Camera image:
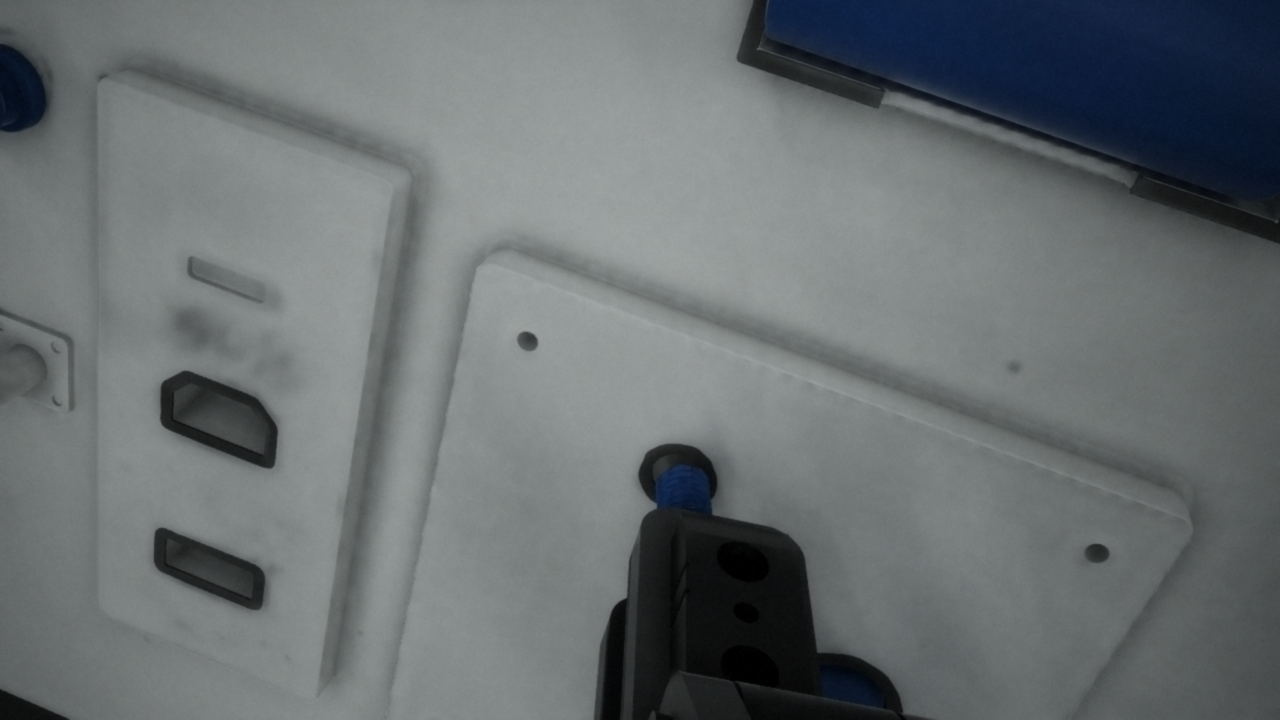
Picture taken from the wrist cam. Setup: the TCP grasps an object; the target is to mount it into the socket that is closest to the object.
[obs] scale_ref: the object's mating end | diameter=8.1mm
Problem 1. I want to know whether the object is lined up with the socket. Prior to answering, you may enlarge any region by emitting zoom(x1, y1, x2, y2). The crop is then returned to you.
zoom(630, 390, 770, 530)
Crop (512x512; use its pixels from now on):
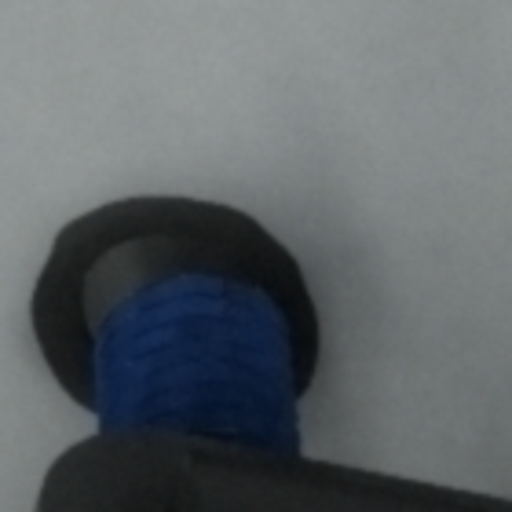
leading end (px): (190, 339)
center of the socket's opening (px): (175, 323)
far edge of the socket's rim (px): (143, 399)
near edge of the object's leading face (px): (223, 268)
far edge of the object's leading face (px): (158, 409)
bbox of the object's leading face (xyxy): [93, 267, 287, 410]
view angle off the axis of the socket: 35°
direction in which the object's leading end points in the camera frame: [-0.03, -0.59, 0.81]
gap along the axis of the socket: 5 mm
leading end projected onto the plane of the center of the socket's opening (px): (215, 280)
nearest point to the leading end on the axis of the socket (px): (149, 383)
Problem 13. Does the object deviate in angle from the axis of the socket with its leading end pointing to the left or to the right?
left
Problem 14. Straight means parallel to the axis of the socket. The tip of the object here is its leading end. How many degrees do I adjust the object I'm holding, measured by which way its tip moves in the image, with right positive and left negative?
19°
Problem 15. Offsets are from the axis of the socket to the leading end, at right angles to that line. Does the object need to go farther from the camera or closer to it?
Farther from the camera, by 3 mm.
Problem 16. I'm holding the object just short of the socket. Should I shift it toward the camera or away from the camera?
I should shift it away from the camera.
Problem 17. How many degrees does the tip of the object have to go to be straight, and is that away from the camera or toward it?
3°, away from the camera
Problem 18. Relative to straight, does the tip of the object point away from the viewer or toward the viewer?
toward
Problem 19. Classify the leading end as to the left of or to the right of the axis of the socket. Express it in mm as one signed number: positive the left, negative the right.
-1
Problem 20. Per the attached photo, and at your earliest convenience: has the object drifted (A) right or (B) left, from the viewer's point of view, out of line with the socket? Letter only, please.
A
